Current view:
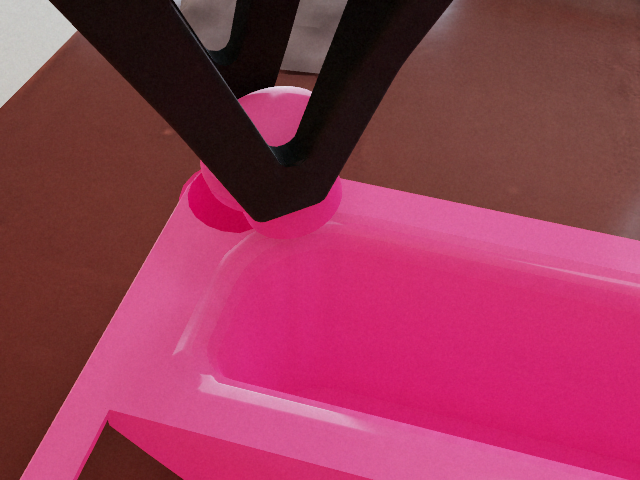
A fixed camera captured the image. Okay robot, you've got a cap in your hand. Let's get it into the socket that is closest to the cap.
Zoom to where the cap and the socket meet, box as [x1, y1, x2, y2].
[70, 20, 440, 390]
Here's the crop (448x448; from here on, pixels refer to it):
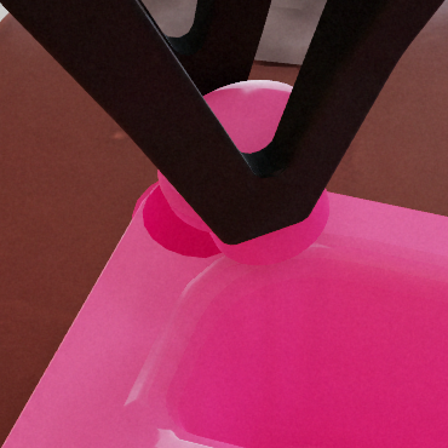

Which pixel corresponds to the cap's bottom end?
(270, 215)

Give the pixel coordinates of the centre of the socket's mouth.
(207, 212)

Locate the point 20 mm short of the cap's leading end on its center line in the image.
(237, 138)

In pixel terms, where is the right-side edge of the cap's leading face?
(329, 204)

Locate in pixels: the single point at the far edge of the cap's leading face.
(266, 170)

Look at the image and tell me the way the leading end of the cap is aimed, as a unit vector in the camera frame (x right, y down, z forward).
[0.23, 0.57, 0.79]

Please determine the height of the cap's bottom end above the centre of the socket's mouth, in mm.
4.7 mm

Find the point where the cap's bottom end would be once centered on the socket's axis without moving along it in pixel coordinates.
(206, 193)

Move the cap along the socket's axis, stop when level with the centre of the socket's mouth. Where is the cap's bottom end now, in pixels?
(269, 234)

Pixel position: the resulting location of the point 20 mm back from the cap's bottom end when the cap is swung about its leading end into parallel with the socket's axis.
(273, 126)

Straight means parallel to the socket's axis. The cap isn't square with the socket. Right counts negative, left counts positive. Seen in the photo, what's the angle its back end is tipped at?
16.7°

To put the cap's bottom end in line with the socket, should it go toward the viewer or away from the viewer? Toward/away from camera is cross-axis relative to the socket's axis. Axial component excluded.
Away

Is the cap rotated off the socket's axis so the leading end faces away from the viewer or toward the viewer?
Away

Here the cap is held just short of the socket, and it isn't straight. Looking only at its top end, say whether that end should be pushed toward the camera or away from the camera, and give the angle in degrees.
Away from the camera, 6.5°

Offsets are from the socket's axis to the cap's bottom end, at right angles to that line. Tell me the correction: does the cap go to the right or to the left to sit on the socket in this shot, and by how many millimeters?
To the left, 11.5 millimeters

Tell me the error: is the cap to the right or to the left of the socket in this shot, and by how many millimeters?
To the right, 11.5 millimeters
